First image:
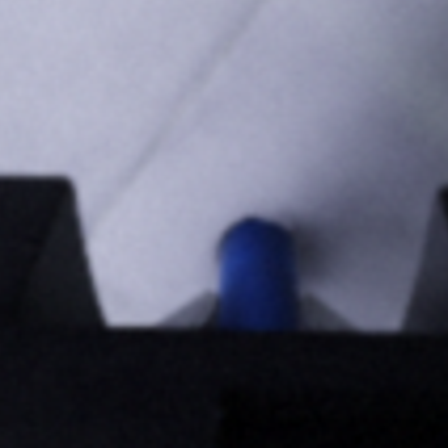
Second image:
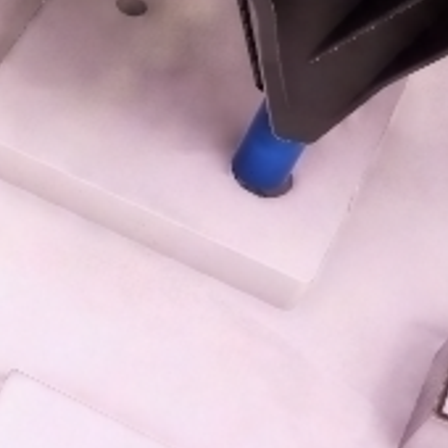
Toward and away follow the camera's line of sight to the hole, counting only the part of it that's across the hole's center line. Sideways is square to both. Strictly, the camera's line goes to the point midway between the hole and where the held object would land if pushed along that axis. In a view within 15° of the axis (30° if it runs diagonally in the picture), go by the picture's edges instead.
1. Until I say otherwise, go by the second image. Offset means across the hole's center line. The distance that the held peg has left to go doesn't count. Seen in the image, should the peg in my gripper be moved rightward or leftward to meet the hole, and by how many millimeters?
Rightward, 1.6 mm
